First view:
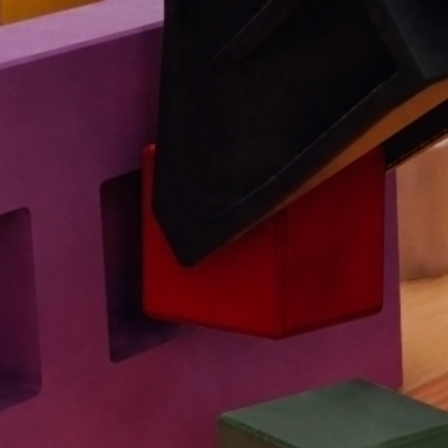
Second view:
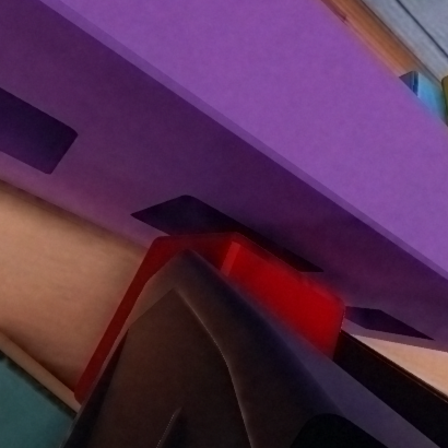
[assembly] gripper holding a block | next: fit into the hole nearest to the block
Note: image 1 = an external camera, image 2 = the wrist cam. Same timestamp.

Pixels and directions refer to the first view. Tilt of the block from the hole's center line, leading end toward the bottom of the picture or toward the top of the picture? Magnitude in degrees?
0 degrees

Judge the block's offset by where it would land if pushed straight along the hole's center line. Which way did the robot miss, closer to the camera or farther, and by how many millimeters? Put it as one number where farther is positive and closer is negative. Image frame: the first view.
+3.4 mm

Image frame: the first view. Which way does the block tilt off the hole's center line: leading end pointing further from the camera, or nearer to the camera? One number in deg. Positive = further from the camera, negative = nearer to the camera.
2

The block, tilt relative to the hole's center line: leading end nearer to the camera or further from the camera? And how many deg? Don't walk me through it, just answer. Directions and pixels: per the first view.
2 degrees further

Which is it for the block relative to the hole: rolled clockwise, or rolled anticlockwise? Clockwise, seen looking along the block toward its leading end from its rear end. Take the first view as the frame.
Clockwise

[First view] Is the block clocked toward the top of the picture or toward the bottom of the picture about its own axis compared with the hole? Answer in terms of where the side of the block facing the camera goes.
Up
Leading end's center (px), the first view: (194, 220)
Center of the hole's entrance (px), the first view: (163, 253)
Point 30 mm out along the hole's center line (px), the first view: (306, 274)
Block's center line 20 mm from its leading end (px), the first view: (287, 233)
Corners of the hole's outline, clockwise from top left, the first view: (99, 182), (214, 144), (222, 319), (110, 365)
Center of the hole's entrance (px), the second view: (220, 241)
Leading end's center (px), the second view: (247, 265)
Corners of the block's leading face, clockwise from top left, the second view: (154, 233), (238, 227), (350, 301), (253, 289)
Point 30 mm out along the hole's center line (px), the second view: (153, 408)
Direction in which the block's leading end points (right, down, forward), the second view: [0.32, -0.81, 0.49]
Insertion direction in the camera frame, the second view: [0.31, -0.83, 0.47]
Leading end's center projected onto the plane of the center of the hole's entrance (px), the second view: (253, 250)
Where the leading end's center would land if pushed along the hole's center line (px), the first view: (180, 218)

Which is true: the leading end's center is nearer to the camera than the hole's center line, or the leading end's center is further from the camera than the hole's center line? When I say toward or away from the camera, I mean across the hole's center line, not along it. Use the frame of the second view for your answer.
Nearer

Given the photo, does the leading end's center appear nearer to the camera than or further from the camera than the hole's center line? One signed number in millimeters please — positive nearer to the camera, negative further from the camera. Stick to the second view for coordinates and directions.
1.9
